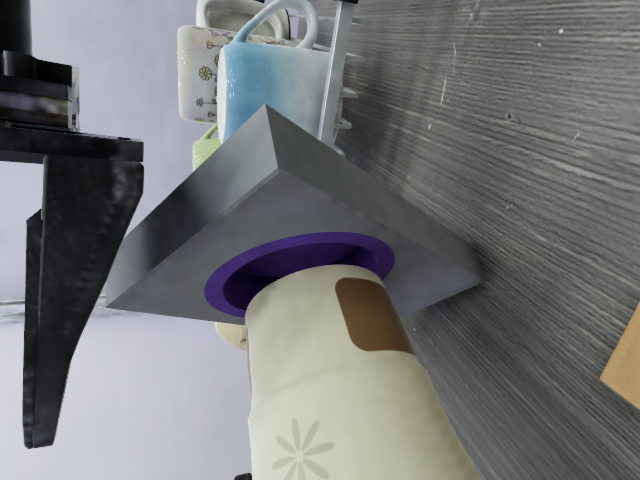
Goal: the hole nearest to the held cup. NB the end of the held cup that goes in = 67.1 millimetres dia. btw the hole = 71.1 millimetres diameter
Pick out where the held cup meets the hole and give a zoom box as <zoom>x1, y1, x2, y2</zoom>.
<zoom>140, 90, 530, 480</zoom>
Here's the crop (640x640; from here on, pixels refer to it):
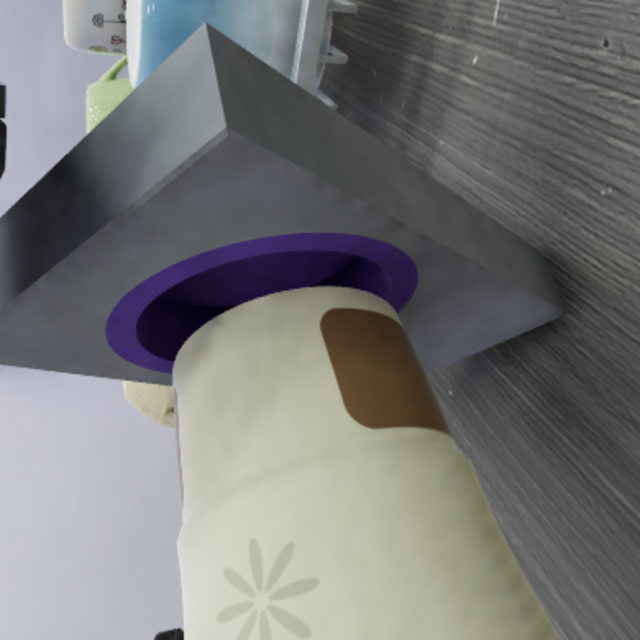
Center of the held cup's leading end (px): (288, 347)
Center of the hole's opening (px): (267, 317)
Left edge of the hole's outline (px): (140, 344)
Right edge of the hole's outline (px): (391, 290)
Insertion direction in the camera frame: [-0.20, -0.85, 0.49]
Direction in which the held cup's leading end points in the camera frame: [-0.21, -0.77, 0.60]
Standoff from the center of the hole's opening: 7.6 mm
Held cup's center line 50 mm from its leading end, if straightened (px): (329, 537)
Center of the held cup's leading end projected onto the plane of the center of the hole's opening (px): (283, 323)
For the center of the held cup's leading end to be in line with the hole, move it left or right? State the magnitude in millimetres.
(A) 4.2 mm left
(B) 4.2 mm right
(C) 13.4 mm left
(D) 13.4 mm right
A
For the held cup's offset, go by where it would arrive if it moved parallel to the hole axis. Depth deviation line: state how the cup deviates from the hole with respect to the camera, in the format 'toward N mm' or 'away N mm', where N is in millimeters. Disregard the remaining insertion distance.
away 6.8 mm
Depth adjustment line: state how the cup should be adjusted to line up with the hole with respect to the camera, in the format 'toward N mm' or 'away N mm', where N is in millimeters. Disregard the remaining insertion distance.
toward 6.8 mm
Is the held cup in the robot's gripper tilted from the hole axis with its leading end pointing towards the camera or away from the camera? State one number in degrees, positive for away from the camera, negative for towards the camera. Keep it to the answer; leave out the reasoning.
8
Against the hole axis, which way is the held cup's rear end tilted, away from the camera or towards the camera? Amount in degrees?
Towards, 8°
